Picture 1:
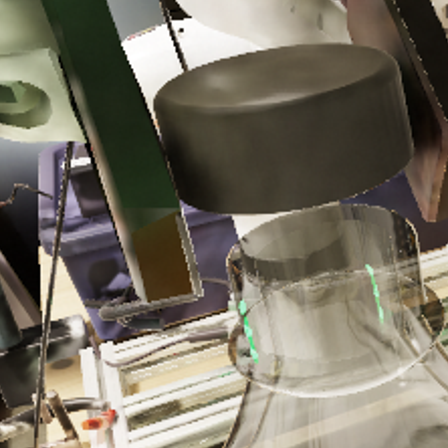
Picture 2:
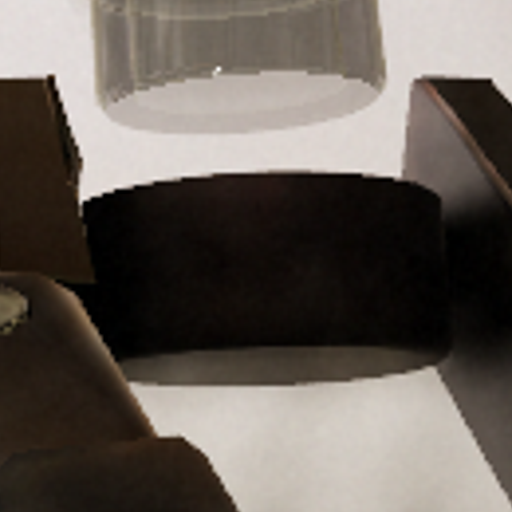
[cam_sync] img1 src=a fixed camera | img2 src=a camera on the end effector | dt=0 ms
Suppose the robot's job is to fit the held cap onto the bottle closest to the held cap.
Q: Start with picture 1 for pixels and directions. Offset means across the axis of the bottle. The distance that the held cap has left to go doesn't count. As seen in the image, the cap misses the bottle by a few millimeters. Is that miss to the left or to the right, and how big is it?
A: To the left, 1 mm
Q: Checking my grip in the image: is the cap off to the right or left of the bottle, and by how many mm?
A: Left, 1 mm
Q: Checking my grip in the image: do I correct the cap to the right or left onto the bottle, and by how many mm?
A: Right, 1 mm
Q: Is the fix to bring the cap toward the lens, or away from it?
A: Toward the lens, 3 mm.
